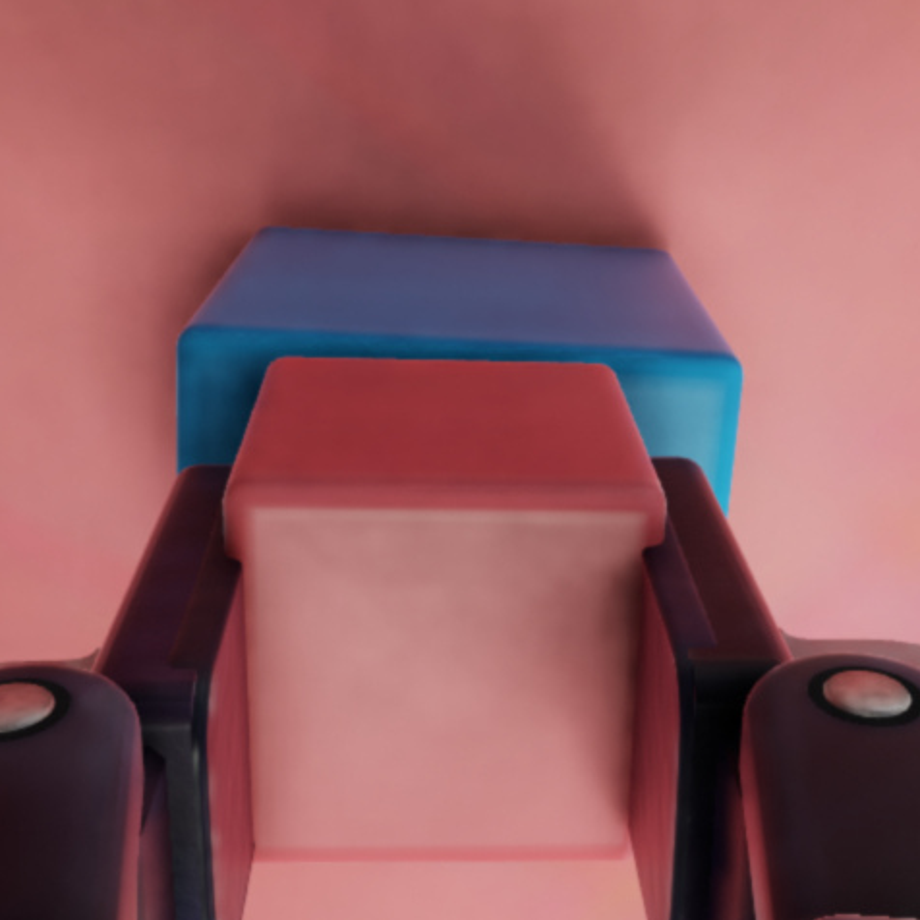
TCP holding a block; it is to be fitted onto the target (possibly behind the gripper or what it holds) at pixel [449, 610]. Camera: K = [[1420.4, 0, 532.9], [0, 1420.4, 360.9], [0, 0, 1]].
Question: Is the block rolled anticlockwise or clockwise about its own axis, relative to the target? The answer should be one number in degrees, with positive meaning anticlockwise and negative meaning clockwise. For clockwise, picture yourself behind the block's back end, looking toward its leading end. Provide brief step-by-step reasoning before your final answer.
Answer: Across its leading end, its midline runs from (269, 513) to (605, 517)
Matched to the target, that would run from (269, 509) to (604, 520)
So it's rolled about 1° anticlockwise
Answer: 1
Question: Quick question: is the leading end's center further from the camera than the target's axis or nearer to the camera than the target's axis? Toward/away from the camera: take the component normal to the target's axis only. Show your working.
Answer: Leading end at (439, 515), target at (449, 610)
Gap along the axis ≈ 2.6 mm
Pushed straight on, it lands at (439, 503)
Its miss has a component of 105.9 px nearer to the camera
Scale that way ≈ 10.24 px/mm
Offset = 105.9 / 10.24 = 10.3 mm
Answer: nearer
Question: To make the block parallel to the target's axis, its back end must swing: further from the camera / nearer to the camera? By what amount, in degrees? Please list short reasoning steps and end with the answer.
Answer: Leading end at (439, 515)
20 mm back along its center line: (441, 624)
If it were straight, that would be at (433, 619)
The difference has a component of 5.0 px further from the camera
At about 12.33 px/mm, that's 5.0 / 12.33 = 0.4 mm
Its back end leans asin(0.4 / 20) = 1° that way, so its leading end points nearer to the camera
Answer: nearer, 1 degree
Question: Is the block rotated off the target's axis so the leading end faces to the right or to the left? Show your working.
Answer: Leading end at (439, 515)
20 mm back along its center line: (441, 624)
If it were straight, that would be at (433, 619)
The difference has a component of 8.2 px to the right
At about 13.59 px/mm, that's 8.2 / 13.59 = 0.6 mm
Its back end leans asin(0.6 / 20) = 2° that way, so its leading end points to the left
Answer: left
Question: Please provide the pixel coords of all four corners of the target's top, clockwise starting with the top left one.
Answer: (173, 331), (748, 362), (692, 854), (174, 838)
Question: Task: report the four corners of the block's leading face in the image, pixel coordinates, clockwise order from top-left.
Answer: (268, 351), (615, 359), (595, 664), (271, 663)
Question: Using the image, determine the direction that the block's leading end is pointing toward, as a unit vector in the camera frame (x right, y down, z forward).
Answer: [-0.07, -0.30, 0.95]
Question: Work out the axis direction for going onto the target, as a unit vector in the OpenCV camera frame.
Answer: [-0.04, -0.28, 0.96]
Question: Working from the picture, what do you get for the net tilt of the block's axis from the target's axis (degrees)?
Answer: 2 degrees
